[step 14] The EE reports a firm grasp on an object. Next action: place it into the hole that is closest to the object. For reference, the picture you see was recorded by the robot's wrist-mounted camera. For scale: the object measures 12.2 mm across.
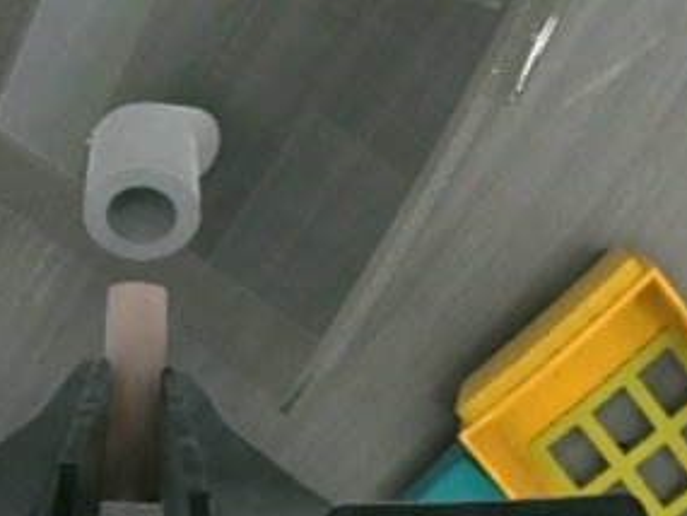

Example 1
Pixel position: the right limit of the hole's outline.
(177, 216)
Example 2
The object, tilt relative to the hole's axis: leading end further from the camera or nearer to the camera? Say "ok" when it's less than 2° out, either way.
nearer
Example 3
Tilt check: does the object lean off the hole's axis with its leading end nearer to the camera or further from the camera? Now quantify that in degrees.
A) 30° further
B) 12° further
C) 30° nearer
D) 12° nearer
C
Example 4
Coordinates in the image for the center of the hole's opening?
(141, 215)
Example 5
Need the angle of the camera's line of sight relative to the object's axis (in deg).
72°
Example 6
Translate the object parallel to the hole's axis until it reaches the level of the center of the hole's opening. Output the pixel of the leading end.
(139, 214)
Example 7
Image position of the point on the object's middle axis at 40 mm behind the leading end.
(130, 484)
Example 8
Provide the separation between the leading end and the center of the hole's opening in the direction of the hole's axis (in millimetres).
27 mm
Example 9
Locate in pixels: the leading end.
(137, 291)
